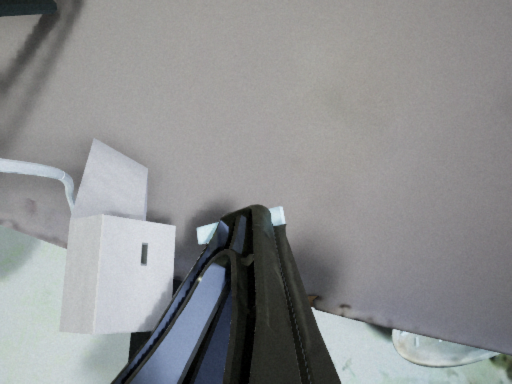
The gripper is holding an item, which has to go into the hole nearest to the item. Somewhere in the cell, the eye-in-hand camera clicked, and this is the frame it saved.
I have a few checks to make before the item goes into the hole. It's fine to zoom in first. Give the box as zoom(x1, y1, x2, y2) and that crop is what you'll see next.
zoom(100, 190, 220, 310)
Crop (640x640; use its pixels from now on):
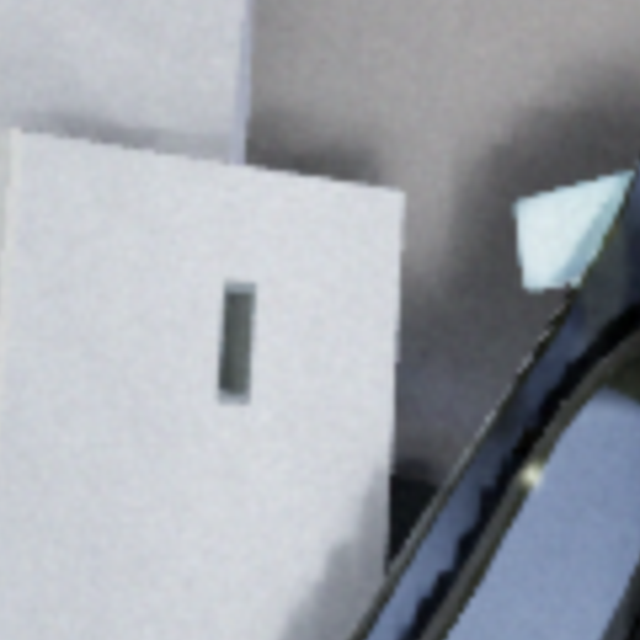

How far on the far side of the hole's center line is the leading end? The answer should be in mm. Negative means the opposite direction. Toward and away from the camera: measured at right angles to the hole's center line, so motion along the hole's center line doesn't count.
8

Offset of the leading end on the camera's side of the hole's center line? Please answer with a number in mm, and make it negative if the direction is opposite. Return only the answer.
-8

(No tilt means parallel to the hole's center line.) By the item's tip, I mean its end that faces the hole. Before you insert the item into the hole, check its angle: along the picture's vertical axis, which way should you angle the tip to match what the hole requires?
Up

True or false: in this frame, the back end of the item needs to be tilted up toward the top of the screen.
False
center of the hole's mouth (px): (236, 342)
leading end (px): (526, 245)
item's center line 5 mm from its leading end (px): (587, 230)
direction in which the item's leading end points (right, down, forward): [-0.72, 0.23, 0.66]
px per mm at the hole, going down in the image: 18.7
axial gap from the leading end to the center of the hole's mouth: 14 mm
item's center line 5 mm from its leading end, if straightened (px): (593, 238)
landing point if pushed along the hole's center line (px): (353, 264)
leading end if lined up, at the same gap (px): (411, 327)
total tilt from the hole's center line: 6.7°
